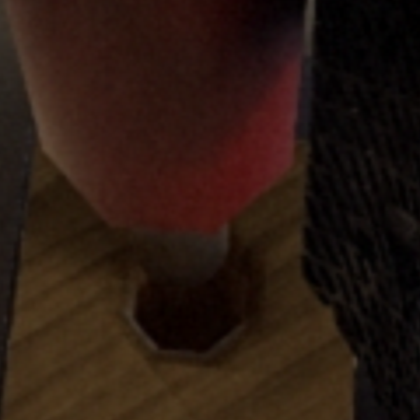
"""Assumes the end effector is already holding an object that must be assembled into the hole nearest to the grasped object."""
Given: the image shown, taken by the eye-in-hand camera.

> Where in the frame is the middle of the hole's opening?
(185, 287)

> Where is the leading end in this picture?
(179, 242)

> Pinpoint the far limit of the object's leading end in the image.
(176, 194)

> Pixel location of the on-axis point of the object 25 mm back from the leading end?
(174, 166)

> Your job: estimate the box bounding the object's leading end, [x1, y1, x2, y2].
[132, 195, 227, 289]

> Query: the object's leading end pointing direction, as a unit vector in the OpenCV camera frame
[0.10, 0.43, 0.90]

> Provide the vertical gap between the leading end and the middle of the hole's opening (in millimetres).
1.1

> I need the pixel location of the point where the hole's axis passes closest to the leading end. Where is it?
(185, 283)

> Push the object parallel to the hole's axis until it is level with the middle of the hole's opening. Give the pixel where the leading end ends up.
(180, 246)

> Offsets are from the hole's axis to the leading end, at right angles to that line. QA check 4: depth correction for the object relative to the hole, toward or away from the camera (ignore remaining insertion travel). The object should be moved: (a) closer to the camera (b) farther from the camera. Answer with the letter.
a

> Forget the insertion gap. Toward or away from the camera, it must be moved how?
Toward the camera

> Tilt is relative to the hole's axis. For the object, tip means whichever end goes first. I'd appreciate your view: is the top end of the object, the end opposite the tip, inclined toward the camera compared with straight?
Yes

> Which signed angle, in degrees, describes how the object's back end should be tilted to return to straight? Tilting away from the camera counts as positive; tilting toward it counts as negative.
+7.7°
